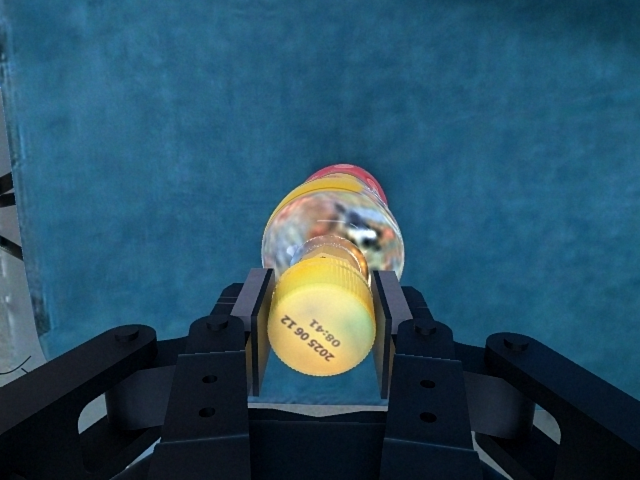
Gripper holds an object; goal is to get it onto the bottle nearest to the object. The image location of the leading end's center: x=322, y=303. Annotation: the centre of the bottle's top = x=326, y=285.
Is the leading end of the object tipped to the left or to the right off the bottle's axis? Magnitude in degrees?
Left, 5 degrees
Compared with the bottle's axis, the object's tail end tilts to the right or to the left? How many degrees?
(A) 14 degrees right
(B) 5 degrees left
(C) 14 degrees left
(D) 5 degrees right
D
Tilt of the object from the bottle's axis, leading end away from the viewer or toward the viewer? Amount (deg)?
Toward, 11 degrees
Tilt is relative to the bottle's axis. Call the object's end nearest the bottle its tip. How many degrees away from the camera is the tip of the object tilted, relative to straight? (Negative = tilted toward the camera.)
-11°
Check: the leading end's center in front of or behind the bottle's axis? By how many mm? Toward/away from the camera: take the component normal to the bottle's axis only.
In front, 5.0 mm
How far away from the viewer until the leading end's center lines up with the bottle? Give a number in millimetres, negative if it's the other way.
5.0
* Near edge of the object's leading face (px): x=332, y=258
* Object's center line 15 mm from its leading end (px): x=321, y=330
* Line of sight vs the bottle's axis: 17 degrees
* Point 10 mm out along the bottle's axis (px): x=324, y=294
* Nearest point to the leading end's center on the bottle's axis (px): x=319, y=318
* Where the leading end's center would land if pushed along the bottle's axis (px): x=328, y=273
